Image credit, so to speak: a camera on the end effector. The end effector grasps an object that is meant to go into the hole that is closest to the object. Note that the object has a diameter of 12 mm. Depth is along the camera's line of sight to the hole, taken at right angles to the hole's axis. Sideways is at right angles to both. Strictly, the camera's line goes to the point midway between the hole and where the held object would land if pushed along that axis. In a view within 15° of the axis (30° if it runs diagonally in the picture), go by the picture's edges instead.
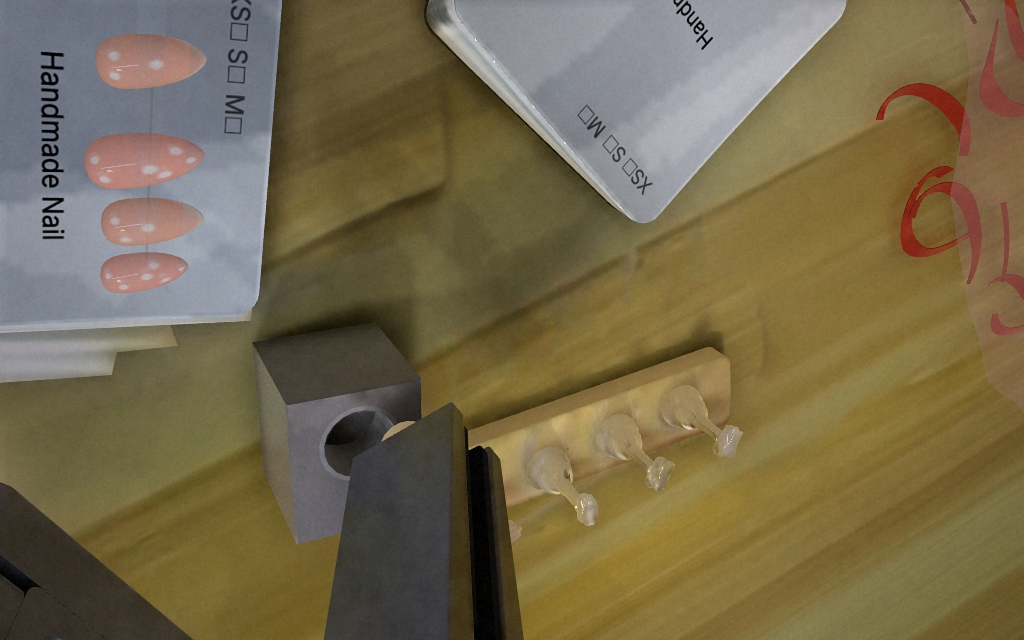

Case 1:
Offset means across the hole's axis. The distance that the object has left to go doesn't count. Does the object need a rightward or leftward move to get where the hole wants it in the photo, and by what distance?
Leftward, 7 mm

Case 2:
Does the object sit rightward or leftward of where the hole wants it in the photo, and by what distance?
Rightward, 7 mm

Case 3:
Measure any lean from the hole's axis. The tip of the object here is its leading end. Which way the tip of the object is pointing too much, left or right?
It points too much to the left.

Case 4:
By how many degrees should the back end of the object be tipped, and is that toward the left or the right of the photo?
9°, toward the left.

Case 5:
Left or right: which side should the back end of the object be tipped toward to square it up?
Left

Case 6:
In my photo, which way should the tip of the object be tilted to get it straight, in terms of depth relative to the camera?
Toward the camera

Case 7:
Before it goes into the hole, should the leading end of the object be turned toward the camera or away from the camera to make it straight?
toward
